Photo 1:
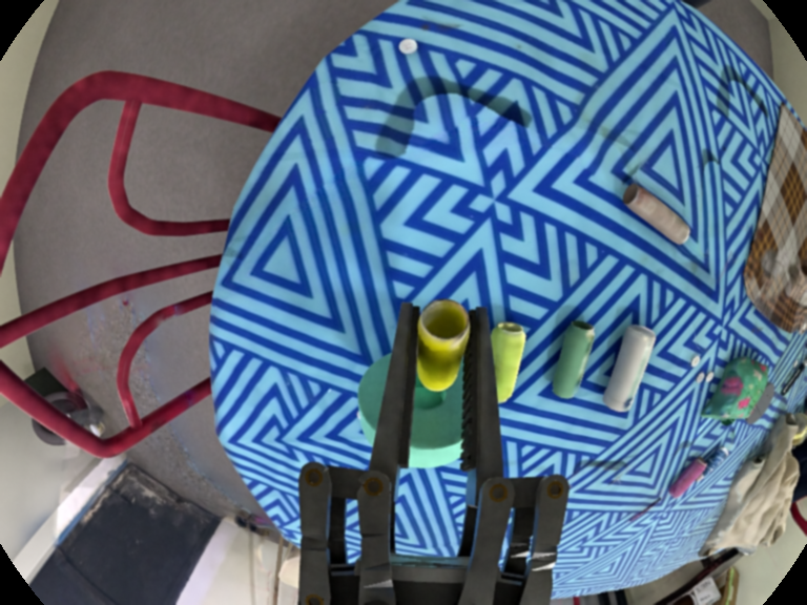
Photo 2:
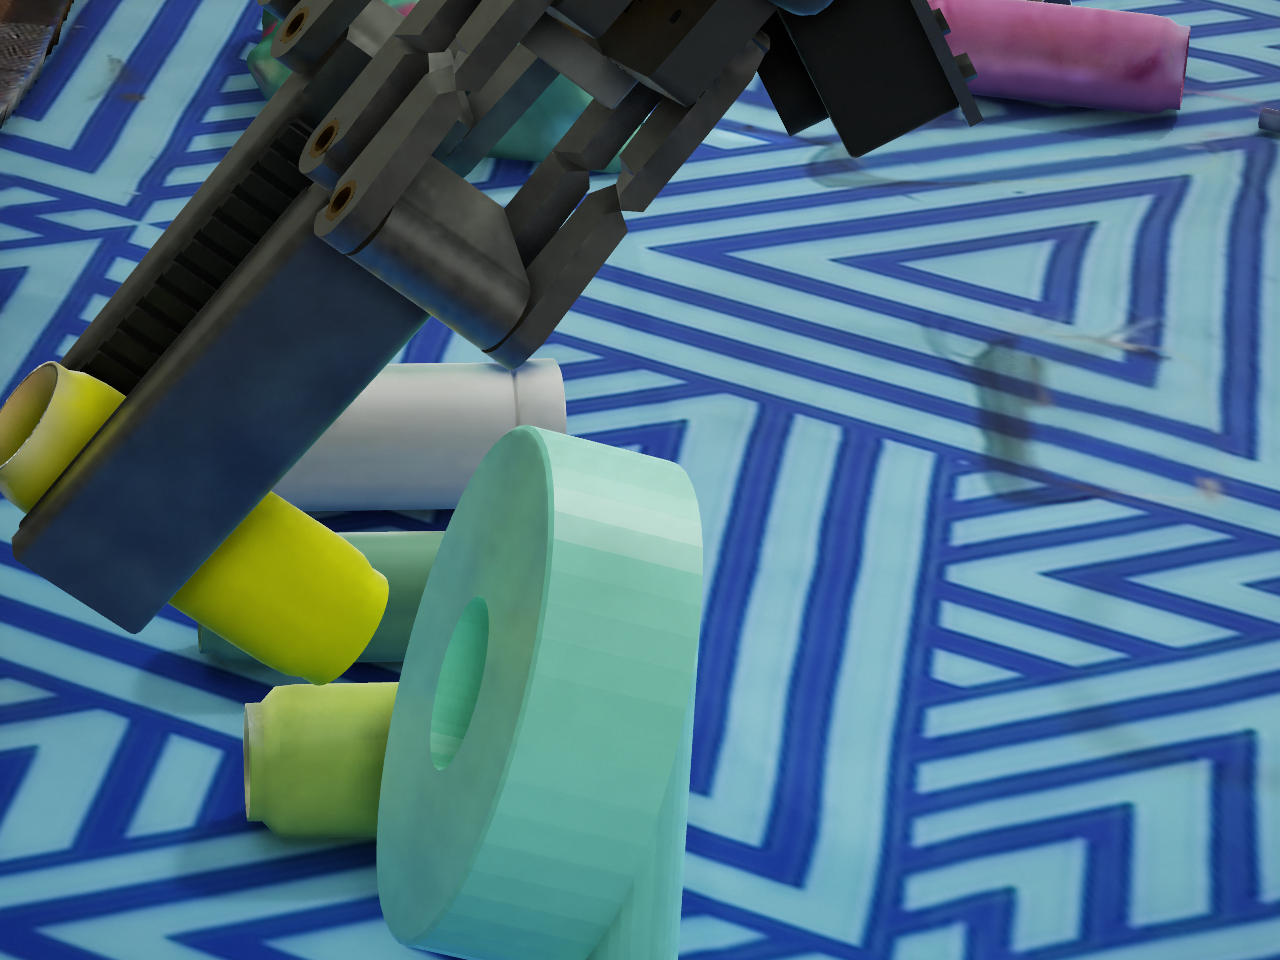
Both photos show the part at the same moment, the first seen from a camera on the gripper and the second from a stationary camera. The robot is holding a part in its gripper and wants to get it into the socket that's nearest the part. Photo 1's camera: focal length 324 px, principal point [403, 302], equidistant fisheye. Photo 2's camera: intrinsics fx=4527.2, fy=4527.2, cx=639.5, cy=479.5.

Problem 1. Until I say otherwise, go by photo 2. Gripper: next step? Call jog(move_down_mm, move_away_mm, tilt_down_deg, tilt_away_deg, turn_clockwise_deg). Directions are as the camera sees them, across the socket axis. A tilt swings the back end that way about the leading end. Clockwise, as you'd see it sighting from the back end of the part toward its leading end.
jog(3.7, -4.5, 18, 11, 0)
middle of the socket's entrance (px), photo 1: [424, 391]
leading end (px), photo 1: [436, 374]
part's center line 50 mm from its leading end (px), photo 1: [443, 328]
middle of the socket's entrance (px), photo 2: [459, 682]
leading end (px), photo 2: [347, 629]
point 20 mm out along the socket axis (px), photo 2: [323, 650]
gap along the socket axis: 16.4 mm
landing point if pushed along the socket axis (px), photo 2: [457, 655]
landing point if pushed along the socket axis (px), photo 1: [433, 394]
